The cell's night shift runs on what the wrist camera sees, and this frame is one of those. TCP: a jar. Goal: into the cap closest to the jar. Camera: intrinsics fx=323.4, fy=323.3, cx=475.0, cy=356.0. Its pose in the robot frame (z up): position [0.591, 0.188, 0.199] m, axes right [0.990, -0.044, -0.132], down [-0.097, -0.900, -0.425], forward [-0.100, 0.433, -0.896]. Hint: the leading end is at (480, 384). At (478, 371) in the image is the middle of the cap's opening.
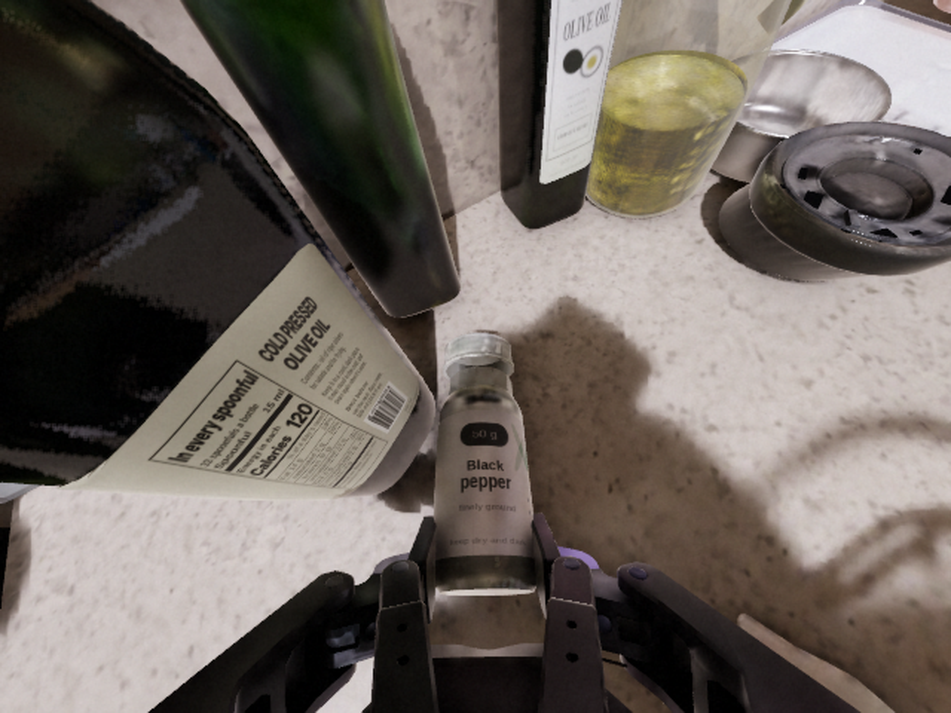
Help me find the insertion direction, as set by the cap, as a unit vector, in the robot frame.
[0.00, 1.00, -0.05]
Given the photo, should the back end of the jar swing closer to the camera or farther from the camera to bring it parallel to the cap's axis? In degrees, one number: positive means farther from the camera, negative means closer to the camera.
11
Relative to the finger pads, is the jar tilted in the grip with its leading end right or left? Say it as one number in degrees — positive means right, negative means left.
0
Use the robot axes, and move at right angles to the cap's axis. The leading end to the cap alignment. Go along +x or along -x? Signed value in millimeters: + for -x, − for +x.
0.4
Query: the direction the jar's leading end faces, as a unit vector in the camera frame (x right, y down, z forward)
[-0.01, -0.77, 0.63]
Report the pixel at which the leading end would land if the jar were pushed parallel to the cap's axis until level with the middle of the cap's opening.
(479, 372)
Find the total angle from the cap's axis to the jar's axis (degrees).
11
